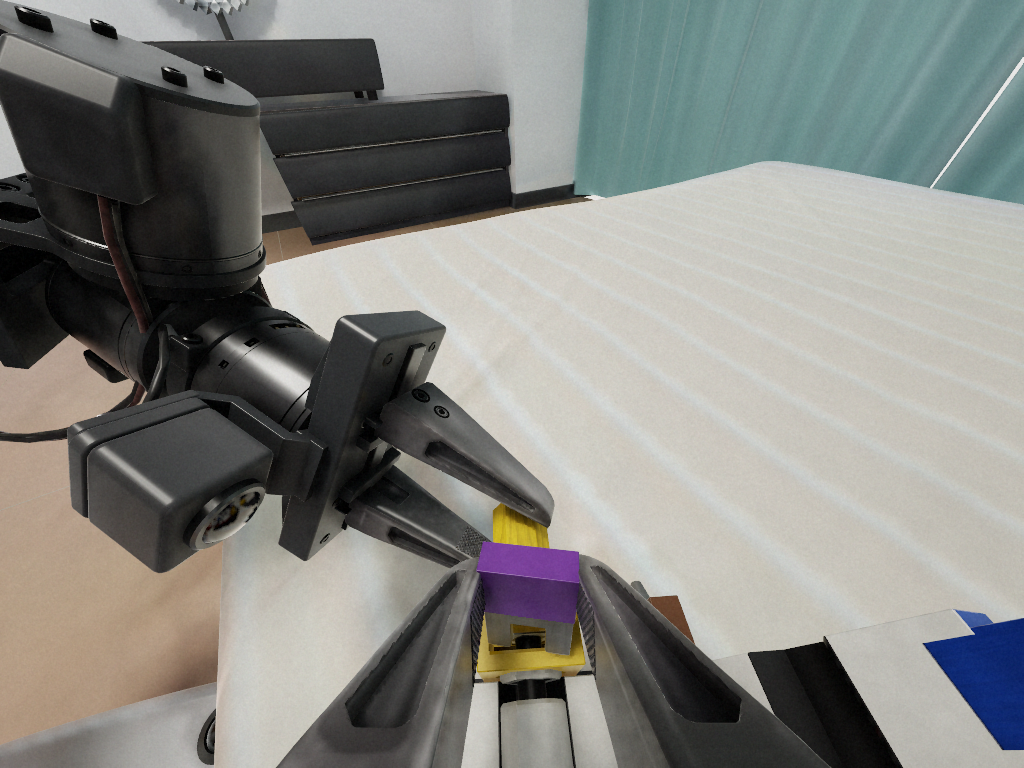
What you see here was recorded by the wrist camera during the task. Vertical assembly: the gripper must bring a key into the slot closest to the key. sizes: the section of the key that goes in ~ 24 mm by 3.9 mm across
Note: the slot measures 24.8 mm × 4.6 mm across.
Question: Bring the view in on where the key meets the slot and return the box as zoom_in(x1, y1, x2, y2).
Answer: zoom_in(450, 520, 610, 680)
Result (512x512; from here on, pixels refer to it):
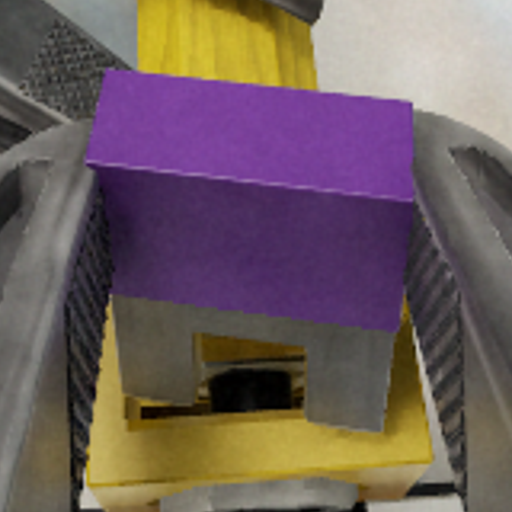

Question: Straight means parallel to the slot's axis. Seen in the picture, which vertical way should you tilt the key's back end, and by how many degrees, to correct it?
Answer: Down, 14°

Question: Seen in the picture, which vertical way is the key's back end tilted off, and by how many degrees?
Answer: Up, 14°

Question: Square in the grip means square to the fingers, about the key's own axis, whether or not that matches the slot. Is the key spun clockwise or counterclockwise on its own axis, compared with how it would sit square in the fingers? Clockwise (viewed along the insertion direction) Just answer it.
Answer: clockwise

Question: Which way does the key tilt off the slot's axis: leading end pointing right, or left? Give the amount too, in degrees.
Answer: 0°

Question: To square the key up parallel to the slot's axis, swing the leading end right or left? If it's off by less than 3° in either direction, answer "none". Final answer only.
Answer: none

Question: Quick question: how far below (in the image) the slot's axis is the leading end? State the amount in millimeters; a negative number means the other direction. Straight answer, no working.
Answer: 2.2

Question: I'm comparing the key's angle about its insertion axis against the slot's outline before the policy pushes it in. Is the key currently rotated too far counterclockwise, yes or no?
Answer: No.

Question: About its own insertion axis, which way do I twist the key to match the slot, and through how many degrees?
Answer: Counterclockwise, through 10 degrees.

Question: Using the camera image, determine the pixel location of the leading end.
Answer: (251, 405)

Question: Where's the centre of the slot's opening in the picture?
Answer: (254, 378)

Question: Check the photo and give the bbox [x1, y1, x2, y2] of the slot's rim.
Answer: [125, 329, 388, 429]

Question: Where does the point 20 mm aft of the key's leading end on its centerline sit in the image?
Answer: (251, 291)

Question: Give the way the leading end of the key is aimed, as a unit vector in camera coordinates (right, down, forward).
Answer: [0.02, 0.87, 0.49]

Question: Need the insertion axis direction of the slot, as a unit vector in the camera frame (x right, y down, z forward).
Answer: [0.02, 0.72, 0.69]

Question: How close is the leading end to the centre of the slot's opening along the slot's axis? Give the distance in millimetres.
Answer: Can't tell exactly from nearly end-on: about 0 to 9 mm. A side view would help.

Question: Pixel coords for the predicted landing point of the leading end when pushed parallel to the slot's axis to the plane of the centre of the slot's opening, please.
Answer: (251, 407)

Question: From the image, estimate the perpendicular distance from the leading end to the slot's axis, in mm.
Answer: 2.2
